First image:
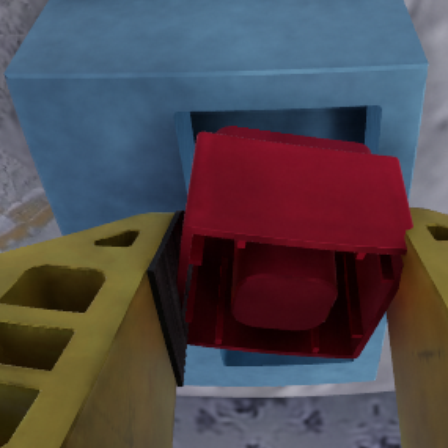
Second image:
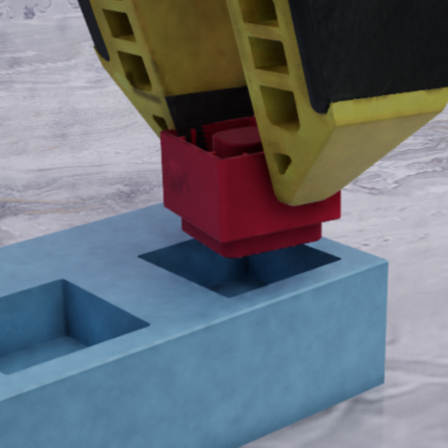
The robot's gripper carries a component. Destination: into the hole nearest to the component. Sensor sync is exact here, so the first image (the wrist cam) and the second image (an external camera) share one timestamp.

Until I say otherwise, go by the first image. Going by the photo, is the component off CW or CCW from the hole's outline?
It's off 12° CW.
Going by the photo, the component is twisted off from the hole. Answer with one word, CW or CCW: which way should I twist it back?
CCW
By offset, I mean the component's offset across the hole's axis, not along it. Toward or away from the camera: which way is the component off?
Toward the camera
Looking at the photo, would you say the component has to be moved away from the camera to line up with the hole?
Yes
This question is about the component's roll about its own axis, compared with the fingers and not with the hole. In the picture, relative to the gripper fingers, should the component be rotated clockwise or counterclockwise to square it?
It should be rotated counterclockwise.
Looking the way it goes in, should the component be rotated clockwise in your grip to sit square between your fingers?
No
